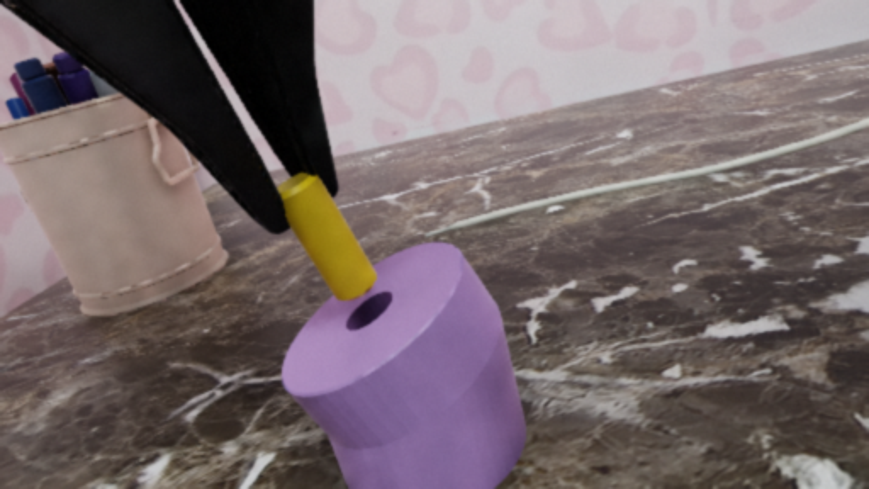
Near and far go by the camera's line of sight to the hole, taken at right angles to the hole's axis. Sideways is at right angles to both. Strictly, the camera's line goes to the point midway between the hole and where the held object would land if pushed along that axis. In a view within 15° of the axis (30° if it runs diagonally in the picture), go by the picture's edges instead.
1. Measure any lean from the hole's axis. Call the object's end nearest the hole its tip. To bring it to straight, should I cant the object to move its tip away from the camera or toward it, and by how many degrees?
Tip toward the camera, 5°

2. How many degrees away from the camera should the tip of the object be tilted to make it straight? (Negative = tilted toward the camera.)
-5°

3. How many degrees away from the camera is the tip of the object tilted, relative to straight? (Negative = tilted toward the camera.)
5°

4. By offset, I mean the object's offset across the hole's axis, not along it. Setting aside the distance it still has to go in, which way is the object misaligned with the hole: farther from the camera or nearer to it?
Nearer

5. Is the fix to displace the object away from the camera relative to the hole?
Yes

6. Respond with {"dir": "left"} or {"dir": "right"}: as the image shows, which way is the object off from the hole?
{"dir": "right"}

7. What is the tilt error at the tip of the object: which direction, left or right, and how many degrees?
Left, 6°

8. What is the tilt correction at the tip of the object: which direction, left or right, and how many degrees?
Right, 6°

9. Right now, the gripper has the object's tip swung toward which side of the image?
Left
